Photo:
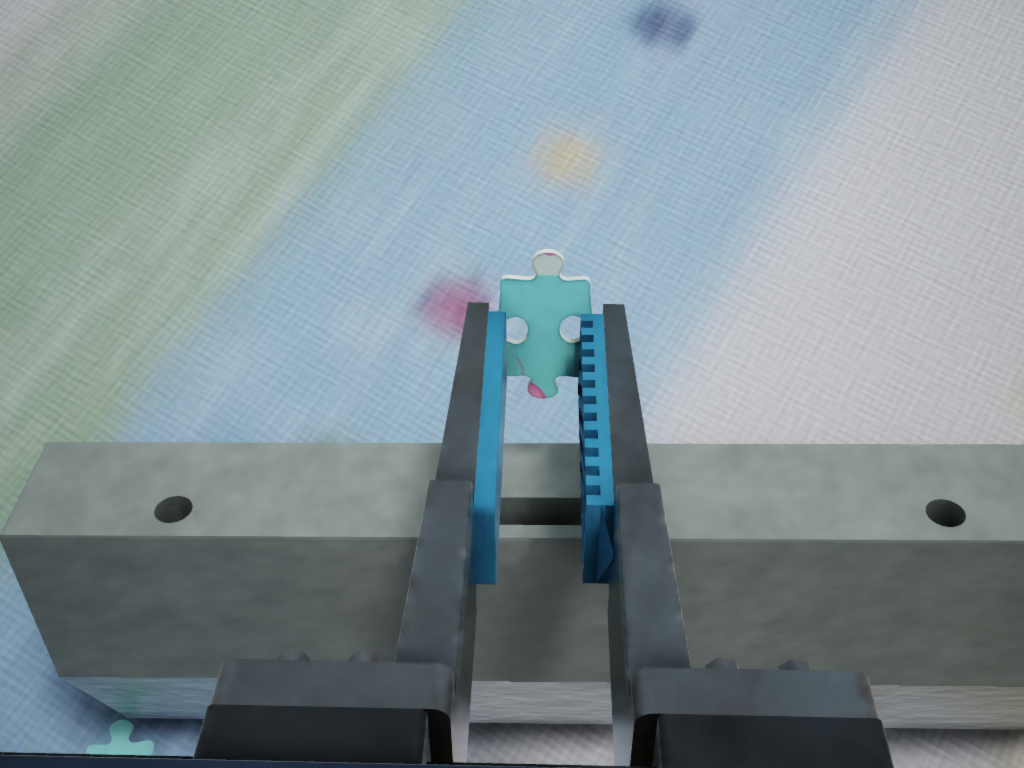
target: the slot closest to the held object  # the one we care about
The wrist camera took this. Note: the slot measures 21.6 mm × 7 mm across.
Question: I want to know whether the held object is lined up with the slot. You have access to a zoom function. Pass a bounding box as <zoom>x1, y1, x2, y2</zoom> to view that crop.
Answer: <zoom>310, 200, 680, 570</zoom>
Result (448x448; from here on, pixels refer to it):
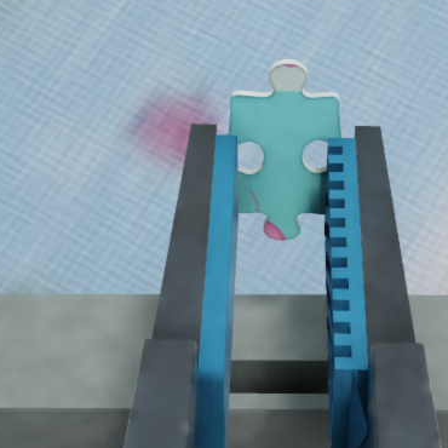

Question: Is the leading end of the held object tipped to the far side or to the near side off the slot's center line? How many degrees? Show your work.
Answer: If it were straight, the held object would be seen about 50° from end-on
It's seen about 55° from end-on
Its tail end leans 55 - 50 = 5° to the far side, so its leading end points to the near side
So: near side, 5°

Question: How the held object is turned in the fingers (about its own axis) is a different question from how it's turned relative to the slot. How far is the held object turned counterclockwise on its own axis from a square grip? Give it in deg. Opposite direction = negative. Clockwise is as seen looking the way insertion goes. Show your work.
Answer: Across its leading end, its midline runs from [263, 237] to [299, 238]
Square in the fingers, that would run from [263, 237] to [299, 238]
So it's rolled about 0°
So: 0

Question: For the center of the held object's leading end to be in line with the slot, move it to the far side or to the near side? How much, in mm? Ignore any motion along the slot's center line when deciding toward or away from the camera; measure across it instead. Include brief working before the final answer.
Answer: Leading end at [281, 238], slot at [296, 376]
Gap along the axis ≈ 18.2 mm
Pushed straight in, it lands at [282, 328]
Its miss has a component of 48.7 px to the far side
Scale that way ≈ 4.6 px/mm
Offset = 48.7 / 4.6 = 10.6 mm
So: near side, 10.6 mm

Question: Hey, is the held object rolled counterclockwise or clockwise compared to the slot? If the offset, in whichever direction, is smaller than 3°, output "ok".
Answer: ok

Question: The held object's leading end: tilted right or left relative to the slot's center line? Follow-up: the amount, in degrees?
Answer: left, 1°

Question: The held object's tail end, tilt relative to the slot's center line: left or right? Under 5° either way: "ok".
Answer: ok

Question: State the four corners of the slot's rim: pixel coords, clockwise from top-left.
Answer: [225, 360], [367, 360], [369, 393], [223, 393]

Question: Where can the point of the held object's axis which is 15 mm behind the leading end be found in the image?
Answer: [283, 151]

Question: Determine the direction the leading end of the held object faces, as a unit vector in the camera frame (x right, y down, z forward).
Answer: [0.00, 0.83, 0.56]

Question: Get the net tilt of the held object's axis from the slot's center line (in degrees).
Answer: 5°
